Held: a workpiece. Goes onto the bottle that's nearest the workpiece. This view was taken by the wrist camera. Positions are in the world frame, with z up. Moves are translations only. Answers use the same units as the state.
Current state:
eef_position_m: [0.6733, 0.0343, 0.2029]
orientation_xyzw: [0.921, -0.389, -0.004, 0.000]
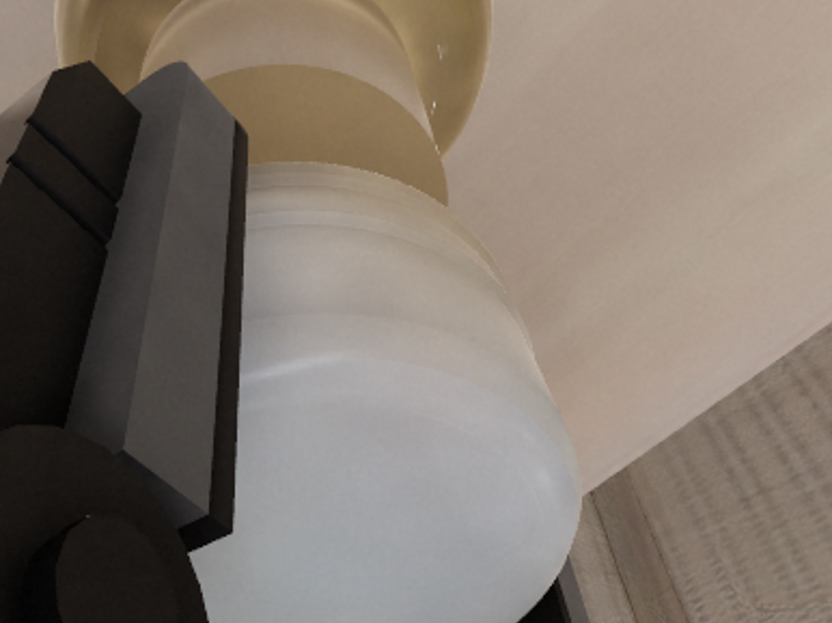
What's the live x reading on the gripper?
0.6733 m
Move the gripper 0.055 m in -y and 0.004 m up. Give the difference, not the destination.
[0.0000, -0.0550, 0.0040]
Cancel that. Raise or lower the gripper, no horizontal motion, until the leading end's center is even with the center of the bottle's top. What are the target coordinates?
[0.6733, 0.0343, 0.1829]
